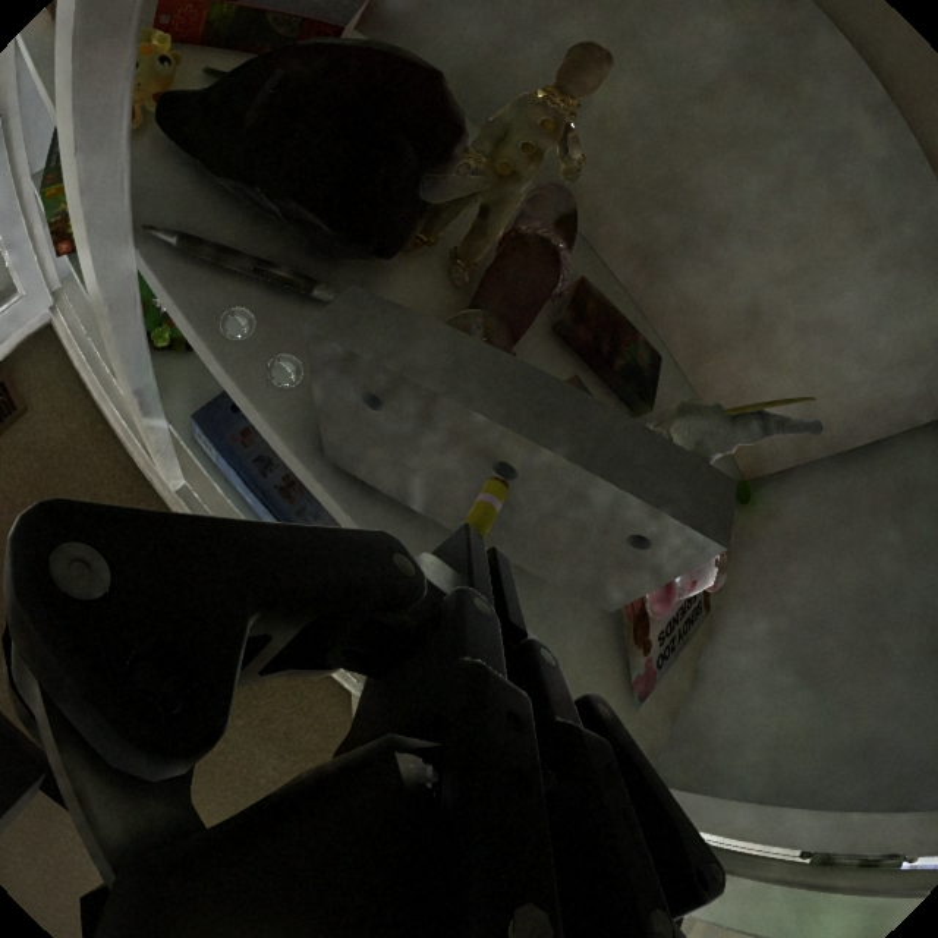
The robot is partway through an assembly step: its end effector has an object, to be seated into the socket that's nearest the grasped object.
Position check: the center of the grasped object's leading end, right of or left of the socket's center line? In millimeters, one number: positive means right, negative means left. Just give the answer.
0.3
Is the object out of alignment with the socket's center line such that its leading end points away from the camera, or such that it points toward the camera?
Away
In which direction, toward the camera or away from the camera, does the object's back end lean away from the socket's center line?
Toward
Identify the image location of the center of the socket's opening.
[504, 470]
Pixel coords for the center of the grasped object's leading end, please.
[498, 483]
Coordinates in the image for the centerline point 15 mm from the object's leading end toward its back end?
[481, 517]
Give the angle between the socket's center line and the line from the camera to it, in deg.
56.3°
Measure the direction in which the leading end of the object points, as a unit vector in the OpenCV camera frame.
[0.41, -0.68, 0.61]
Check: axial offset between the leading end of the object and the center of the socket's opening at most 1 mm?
No
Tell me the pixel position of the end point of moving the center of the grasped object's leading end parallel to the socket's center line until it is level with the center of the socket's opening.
[505, 471]
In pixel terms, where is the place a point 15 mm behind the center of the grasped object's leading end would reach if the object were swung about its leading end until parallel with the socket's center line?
[479, 519]
